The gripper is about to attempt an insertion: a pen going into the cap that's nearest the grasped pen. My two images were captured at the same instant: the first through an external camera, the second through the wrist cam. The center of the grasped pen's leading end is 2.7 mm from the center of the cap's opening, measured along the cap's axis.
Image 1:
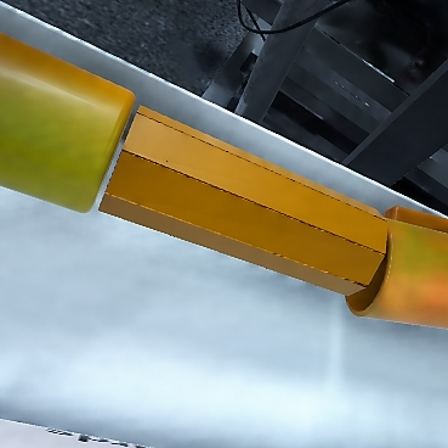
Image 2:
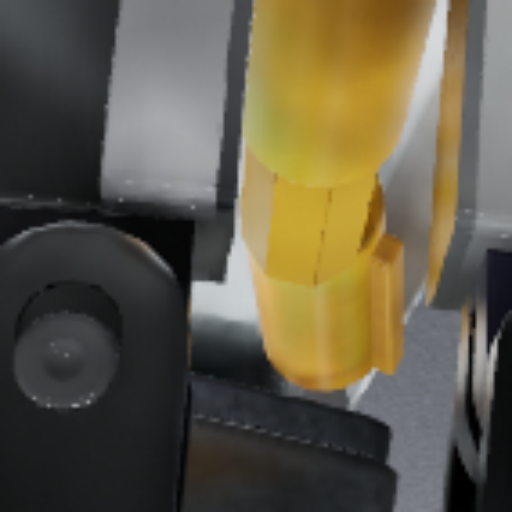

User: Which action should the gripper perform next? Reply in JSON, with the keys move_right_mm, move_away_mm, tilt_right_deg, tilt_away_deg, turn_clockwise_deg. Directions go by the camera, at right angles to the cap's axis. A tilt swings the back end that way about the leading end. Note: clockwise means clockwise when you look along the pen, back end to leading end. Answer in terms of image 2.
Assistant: {"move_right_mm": 1.1, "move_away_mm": 4.1, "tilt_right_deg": -4, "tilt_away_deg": 8, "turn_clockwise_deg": 0}
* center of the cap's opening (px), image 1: [364, 265]
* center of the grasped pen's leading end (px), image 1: [361, 252]
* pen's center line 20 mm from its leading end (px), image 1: [238, 203]
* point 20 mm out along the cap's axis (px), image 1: [241, 240]
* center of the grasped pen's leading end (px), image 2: [303, 226]
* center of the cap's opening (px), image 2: [311, 202]
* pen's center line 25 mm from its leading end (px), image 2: [314, 148]
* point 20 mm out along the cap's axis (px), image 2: [305, 116]
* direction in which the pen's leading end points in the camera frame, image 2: [-0.03, 0.39, 0.92]
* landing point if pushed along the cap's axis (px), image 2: [304, 237]
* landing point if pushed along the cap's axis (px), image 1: [377, 255]

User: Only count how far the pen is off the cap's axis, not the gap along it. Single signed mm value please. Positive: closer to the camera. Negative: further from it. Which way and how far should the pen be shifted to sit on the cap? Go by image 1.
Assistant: -4

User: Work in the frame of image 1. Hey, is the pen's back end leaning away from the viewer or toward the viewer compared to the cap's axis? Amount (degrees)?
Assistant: 3° toward

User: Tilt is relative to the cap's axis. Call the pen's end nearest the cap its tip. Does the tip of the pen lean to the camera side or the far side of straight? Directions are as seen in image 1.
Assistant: It leans to the far side, by 3°.
